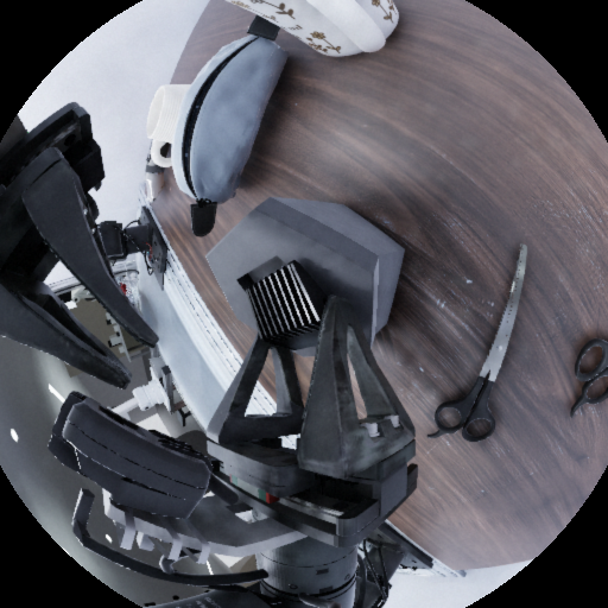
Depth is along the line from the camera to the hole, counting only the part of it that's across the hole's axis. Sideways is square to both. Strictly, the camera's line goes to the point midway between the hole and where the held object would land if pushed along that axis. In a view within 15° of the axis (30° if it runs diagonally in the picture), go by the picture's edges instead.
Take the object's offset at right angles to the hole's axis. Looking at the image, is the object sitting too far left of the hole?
No

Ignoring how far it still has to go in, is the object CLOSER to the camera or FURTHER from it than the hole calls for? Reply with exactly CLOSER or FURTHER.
CLOSER

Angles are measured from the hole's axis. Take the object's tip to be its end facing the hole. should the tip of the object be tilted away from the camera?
no

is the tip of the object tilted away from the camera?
yes
